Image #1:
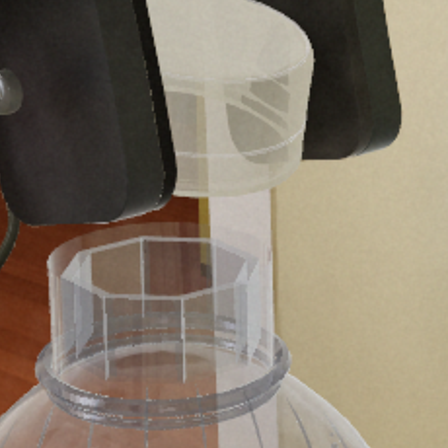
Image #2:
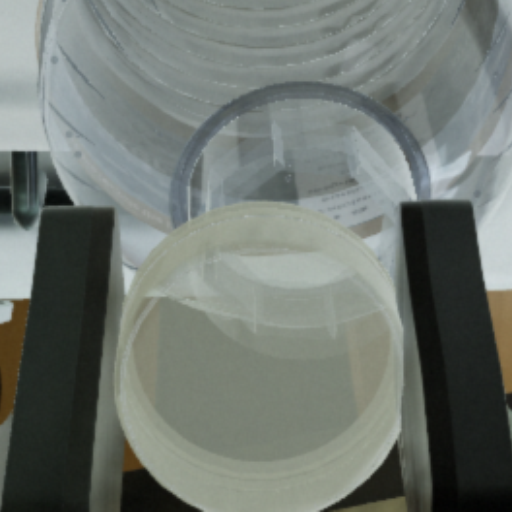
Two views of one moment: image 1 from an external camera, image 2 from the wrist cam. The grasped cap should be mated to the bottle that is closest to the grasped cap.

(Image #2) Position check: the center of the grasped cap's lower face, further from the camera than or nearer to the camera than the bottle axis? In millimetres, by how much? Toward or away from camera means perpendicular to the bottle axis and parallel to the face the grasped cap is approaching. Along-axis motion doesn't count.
Further, 2.0 mm
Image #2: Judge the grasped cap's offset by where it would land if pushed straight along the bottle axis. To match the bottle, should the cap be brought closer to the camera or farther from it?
Closer
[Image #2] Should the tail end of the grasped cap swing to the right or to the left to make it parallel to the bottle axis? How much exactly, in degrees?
0.0 degrees
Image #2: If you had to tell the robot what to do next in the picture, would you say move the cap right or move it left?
I'd say move it right.
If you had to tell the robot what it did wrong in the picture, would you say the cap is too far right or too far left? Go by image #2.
I'd say it's too far left.
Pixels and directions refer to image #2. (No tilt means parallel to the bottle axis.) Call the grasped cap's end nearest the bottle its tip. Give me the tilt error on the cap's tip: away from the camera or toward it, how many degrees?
Away from the camera, 13.5°
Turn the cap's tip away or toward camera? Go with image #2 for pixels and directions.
toward
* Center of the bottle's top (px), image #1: (160, 267)
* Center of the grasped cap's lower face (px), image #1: (178, 138)
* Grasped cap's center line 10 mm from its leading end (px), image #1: (190, 57)
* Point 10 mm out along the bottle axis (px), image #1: (157, 180)
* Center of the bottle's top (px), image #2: (307, 251)
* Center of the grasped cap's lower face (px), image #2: (262, 339)
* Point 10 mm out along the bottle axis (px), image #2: (312, 300)
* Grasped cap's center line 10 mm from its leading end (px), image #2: (263, 374)
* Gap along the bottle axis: 13.2 mm
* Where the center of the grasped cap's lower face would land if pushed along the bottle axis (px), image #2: (258, 272)
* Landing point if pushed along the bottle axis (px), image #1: (181, 251)
